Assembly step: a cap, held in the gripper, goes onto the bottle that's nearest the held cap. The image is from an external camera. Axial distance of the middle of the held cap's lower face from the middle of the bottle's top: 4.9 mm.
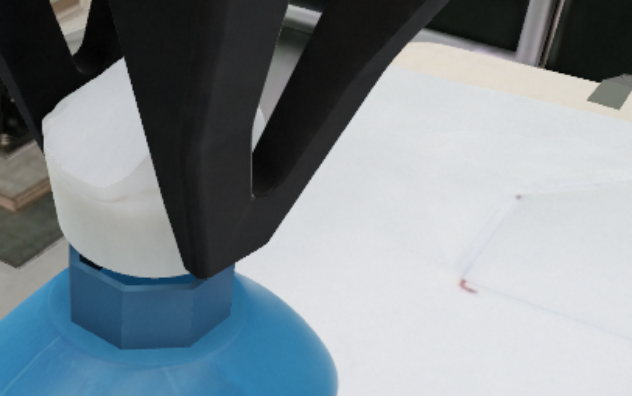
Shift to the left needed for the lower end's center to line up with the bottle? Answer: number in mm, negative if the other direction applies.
1.1

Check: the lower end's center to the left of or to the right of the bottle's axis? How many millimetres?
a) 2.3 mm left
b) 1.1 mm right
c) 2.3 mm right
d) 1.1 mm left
b

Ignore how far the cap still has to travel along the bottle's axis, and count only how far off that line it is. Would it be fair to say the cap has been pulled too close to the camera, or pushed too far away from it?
pushed

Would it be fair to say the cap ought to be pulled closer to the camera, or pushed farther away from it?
pulled

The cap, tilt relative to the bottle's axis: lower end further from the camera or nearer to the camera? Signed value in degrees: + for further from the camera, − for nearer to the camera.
15

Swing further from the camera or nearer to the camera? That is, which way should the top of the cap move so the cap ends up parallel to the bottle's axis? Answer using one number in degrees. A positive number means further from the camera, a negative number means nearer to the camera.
15

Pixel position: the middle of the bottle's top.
(150, 242)

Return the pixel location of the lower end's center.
(159, 199)

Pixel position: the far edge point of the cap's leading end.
(159, 129)

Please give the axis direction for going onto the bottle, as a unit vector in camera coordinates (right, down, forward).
[-0.04, 0.83, 0.55]

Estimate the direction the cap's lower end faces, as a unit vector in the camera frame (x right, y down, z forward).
[0.06, 0.66, 0.75]

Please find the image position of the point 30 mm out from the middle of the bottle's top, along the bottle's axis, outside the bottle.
(157, 59)

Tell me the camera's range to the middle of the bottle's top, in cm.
15.9 cm

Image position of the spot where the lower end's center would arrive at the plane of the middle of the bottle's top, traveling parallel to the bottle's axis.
(158, 226)
